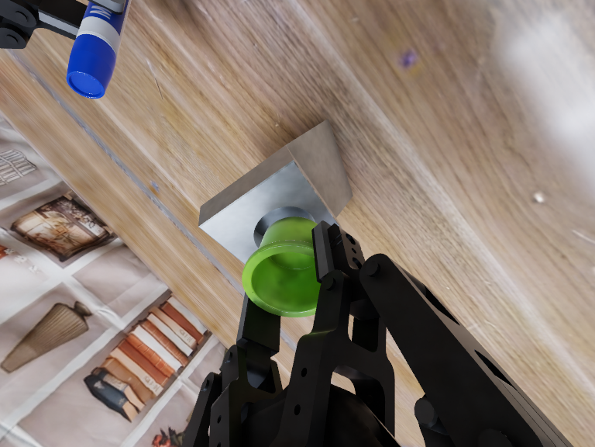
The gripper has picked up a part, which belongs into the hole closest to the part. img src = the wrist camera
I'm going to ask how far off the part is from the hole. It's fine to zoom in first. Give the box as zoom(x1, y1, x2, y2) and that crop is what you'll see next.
zoom(210, 170, 360, 320)
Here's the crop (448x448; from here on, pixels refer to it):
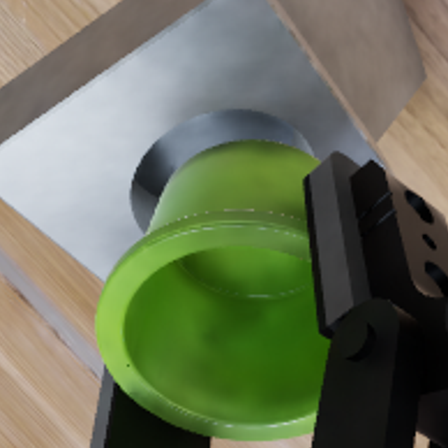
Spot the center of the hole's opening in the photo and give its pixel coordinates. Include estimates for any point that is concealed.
[225, 189]
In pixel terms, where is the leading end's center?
[255, 221]
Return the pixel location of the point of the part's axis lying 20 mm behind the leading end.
[249, 285]
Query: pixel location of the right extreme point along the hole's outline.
[315, 160]
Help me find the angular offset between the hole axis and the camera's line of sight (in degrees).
40
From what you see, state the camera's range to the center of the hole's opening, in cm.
18.6 cm
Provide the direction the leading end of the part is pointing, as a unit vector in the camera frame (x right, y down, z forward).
[0.05, -0.54, 0.84]
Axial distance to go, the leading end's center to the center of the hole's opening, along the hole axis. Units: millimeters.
20.0 mm
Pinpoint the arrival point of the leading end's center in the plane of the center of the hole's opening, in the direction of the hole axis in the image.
[236, 164]
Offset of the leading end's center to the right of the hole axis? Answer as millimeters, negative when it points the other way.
4.2
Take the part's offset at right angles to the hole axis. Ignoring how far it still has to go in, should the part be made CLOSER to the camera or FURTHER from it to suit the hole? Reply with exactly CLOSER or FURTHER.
FURTHER
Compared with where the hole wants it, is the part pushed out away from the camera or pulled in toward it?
Pulled in
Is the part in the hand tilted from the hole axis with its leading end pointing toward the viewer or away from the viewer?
Away
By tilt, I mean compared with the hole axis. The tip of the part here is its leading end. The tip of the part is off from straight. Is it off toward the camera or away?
away
